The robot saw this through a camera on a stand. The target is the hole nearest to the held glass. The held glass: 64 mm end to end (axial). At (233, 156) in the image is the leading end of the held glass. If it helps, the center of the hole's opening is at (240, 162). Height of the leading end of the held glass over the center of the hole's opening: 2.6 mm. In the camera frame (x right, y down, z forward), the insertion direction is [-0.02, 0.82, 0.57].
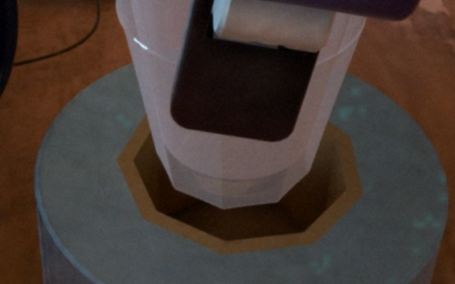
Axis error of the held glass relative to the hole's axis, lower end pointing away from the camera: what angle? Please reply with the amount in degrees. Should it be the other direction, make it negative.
1
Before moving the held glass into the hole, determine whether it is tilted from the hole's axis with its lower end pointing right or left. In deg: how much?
1° right
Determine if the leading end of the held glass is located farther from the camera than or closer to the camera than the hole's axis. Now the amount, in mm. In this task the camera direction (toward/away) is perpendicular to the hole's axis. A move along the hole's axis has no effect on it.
1.1 mm closer
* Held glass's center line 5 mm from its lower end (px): (234, 139)
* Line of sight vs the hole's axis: 48°
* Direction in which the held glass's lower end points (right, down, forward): [0.00, 0.81, 0.58]
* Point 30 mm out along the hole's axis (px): (248, 54)
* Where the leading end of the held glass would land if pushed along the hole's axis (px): (233, 164)
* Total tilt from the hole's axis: 2°
